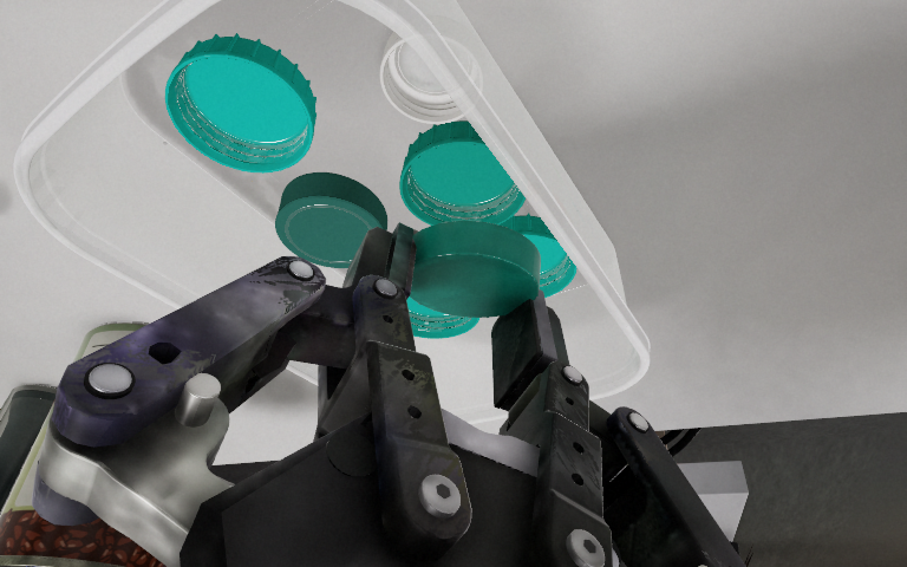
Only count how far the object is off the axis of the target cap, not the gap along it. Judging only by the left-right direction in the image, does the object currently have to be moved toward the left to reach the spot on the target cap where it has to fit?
Yes

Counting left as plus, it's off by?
-3 mm

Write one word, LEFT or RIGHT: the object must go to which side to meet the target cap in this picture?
LEFT

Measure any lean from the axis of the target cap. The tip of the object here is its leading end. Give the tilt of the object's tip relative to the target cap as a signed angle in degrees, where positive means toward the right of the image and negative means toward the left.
+3°

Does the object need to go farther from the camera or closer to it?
Closer to the camera, by 5 mm.

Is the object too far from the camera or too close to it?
Too far from the camera, by 5 mm.

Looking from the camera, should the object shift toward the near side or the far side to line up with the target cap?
Near side

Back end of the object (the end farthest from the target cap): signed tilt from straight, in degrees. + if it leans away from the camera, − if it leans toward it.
8°

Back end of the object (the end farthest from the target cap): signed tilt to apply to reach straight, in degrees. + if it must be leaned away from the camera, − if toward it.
-8°

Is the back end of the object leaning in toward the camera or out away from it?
away
